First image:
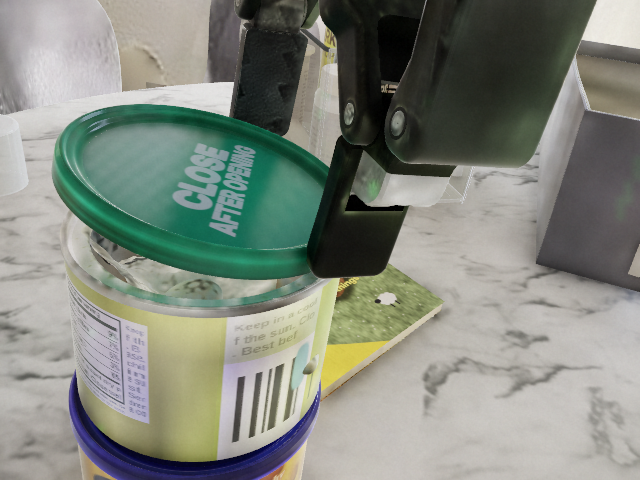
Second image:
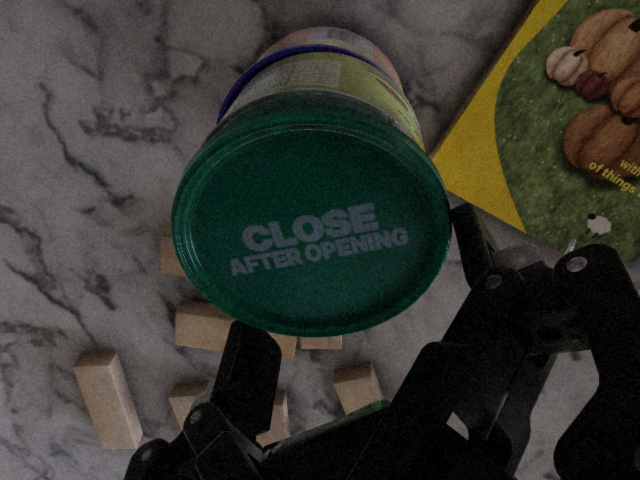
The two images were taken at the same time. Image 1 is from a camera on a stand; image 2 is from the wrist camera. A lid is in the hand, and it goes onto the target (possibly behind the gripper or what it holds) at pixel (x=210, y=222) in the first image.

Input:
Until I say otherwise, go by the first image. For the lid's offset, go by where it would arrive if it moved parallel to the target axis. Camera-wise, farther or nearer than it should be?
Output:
Farther
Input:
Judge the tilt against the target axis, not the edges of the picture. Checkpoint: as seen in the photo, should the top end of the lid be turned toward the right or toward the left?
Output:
left
